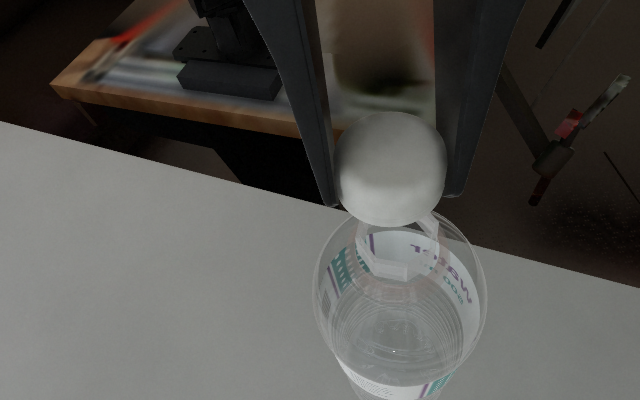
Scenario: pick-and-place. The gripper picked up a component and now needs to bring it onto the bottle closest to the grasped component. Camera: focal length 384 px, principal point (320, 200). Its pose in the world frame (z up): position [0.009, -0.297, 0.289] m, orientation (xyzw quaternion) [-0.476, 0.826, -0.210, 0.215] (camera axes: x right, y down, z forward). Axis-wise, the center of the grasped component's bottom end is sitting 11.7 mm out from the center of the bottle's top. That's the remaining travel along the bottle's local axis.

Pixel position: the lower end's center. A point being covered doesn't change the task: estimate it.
(388, 179)
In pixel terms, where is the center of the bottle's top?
(396, 229)
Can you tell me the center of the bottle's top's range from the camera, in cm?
10.9 cm
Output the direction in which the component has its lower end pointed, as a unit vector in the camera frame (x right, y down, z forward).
[0.14, 0.52, 0.84]
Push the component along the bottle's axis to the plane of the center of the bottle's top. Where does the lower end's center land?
(388, 203)
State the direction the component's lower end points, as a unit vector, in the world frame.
[0.04, -0.01, -1.00]
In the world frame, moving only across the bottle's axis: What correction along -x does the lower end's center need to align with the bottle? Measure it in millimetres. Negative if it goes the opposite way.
8.4
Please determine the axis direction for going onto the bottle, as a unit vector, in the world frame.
[0.00, 0.00, -1.00]
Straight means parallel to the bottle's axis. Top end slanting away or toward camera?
toward
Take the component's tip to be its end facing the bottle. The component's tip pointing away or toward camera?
away
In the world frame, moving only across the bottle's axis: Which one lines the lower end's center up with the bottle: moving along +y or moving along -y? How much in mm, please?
3.0 mm +y
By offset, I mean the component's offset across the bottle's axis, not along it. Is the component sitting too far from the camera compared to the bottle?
Yes
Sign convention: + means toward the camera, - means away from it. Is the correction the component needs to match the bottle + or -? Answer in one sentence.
The correction is +.
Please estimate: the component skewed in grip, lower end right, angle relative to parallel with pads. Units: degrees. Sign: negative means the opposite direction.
0
